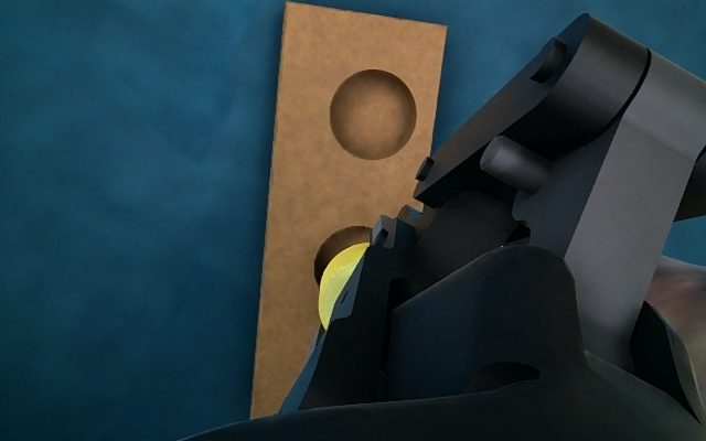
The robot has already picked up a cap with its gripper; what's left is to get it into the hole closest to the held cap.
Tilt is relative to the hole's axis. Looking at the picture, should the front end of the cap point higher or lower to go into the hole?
lower
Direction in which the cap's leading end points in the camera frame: [-0.02, -0.25, 0.97]
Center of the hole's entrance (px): (356, 267)
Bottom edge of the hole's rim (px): (356, 308)
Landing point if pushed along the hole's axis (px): (349, 258)
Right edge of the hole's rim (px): (397, 265)

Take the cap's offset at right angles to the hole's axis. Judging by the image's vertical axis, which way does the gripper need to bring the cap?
Down

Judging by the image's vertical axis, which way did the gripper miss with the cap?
Up
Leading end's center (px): (370, 289)
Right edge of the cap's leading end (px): (420, 289)
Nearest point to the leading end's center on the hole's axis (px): (378, 299)
